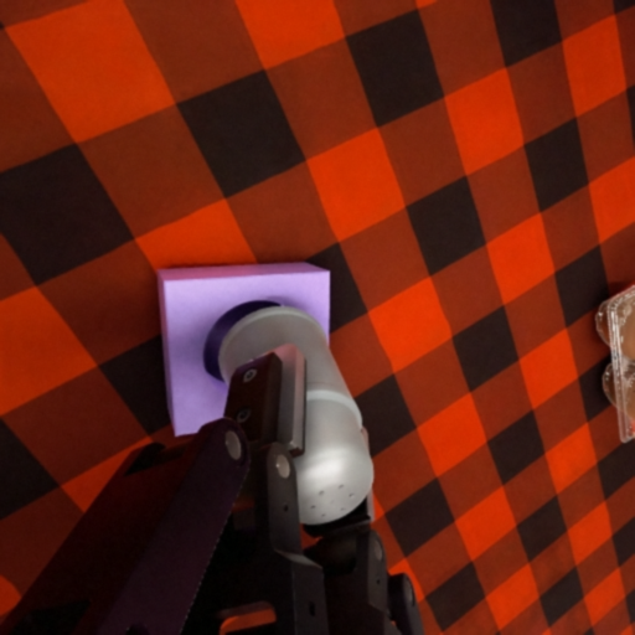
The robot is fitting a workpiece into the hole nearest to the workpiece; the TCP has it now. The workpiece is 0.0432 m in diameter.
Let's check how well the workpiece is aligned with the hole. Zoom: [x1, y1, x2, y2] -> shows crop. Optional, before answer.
[100, 240, 440, 580]
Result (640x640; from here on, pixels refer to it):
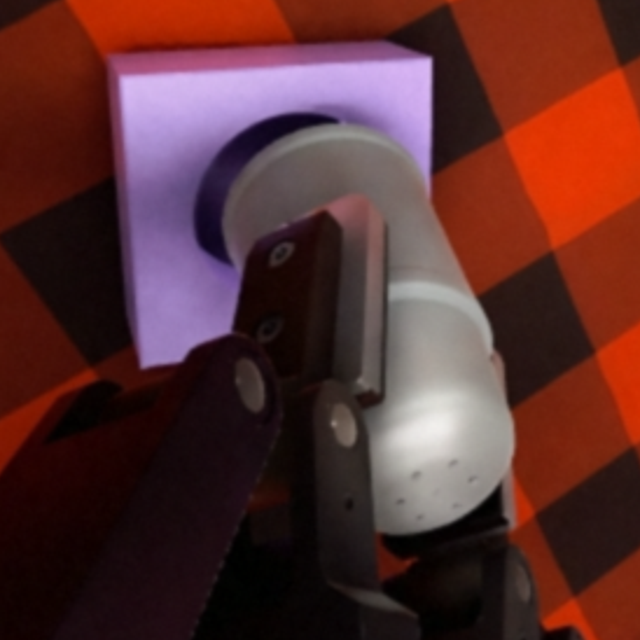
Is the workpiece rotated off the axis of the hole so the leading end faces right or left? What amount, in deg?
Right, 5°
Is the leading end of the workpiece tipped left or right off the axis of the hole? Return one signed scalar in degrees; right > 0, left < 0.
5
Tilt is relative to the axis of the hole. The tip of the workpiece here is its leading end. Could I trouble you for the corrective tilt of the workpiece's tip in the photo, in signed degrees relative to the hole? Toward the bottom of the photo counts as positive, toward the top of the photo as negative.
+16°
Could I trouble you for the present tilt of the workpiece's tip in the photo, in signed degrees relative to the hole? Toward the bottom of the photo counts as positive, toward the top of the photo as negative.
-16°
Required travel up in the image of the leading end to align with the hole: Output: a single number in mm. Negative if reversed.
-2
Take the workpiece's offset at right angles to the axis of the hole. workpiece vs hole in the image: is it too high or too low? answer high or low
high
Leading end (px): [326, 211]
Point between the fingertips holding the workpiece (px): [386, 282]
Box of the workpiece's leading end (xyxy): [222, 122, 424, 292]
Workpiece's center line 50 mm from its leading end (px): [392, 380]
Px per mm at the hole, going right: 4.5
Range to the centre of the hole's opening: 19.5 cm
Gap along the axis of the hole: 8 mm
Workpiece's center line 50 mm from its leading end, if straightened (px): [421, 305]
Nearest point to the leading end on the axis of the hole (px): [307, 222]
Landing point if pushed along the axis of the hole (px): [315, 200]
